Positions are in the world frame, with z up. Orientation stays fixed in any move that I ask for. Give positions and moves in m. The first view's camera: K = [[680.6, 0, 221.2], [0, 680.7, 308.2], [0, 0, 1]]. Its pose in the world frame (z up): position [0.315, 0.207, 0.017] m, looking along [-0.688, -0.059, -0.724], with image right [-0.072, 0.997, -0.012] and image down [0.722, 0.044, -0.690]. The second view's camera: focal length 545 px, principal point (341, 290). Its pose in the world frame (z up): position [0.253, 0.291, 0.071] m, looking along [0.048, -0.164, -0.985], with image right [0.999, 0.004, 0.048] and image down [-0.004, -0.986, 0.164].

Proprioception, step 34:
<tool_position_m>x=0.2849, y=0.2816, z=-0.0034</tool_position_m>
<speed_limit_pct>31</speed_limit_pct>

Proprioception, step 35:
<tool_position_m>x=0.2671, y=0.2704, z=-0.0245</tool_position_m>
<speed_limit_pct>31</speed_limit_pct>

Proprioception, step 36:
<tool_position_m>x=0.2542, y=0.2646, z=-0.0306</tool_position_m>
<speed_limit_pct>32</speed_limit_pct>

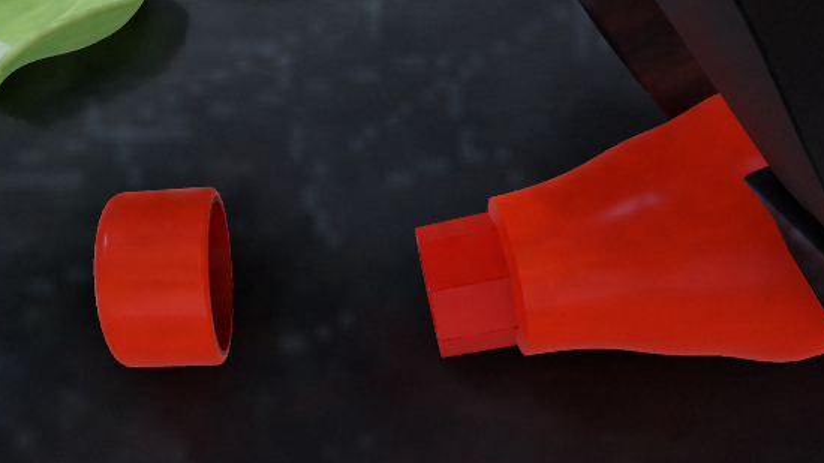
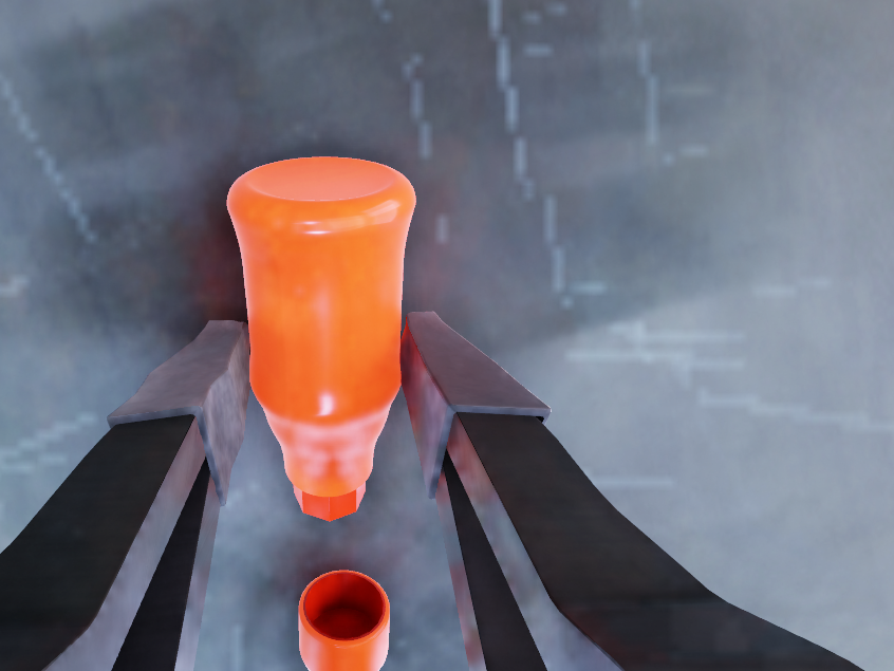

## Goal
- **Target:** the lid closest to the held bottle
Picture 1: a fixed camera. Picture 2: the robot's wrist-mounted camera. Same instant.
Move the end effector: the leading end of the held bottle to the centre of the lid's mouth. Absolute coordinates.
x=0.2573, y=0.2400, z=-0.0262
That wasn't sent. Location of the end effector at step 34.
x=0.2849, y=0.2816, z=-0.0034
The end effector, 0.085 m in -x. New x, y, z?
x=0.1692, y=0.2646, z=-0.0306
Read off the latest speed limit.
32%
